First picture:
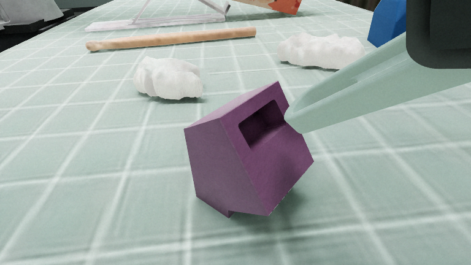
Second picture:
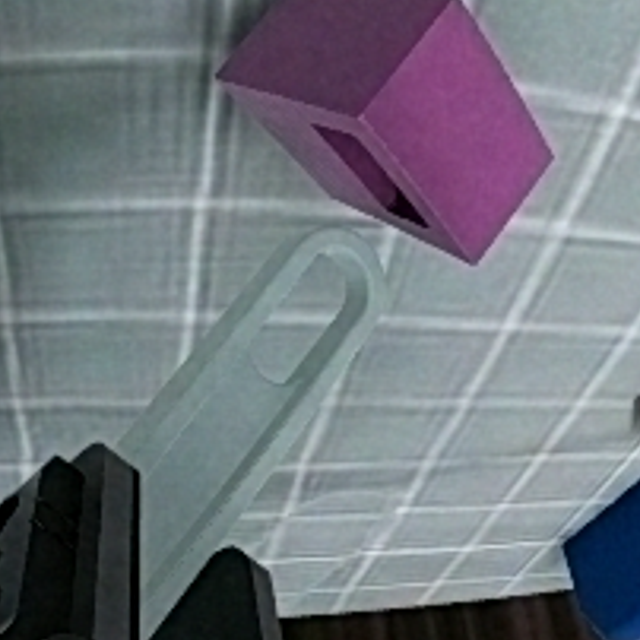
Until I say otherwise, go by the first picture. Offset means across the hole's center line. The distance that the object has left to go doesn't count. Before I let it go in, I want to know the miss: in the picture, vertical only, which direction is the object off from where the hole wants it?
Up

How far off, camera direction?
8.0 mm too far from the camera.

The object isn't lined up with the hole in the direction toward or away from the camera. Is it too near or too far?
Too far

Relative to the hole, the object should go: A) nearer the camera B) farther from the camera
A

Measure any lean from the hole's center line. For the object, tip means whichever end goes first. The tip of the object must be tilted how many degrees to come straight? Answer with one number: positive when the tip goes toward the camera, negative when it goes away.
+11°

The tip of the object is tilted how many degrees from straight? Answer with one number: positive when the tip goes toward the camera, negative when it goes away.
-11°

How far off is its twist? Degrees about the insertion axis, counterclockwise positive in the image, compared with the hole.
+14

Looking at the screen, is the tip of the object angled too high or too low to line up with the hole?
Too low
